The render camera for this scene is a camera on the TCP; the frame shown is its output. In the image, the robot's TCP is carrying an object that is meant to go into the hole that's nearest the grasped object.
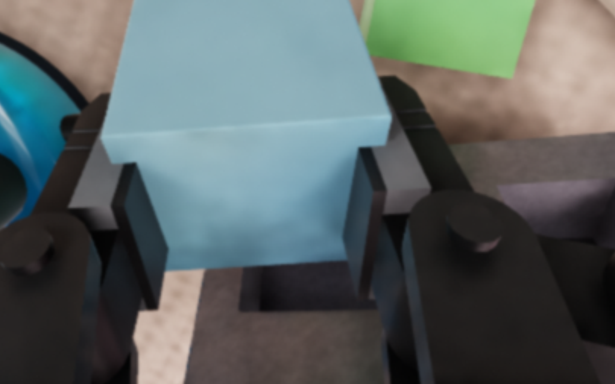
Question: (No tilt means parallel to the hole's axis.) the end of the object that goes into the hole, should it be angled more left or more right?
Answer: right

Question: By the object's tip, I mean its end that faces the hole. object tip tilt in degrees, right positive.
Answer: -7

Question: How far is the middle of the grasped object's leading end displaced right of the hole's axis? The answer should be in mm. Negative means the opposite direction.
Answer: -12.9

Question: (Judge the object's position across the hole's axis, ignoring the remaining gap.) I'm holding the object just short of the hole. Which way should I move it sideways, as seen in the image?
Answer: Right.

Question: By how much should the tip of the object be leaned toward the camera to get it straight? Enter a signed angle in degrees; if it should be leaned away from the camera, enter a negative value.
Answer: 10°

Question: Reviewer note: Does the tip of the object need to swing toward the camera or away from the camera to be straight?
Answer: The tip needs to swing 10° toward the camera.

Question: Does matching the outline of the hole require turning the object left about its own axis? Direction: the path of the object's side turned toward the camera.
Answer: yes

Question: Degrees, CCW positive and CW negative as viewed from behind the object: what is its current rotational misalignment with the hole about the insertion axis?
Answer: 6°
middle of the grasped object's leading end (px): [254, 187]
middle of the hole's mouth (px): [325, 237]
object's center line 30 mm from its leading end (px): [246, 72]
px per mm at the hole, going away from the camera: 3.5
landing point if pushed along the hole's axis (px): [270, 252]
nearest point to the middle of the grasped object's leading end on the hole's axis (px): [316, 170]
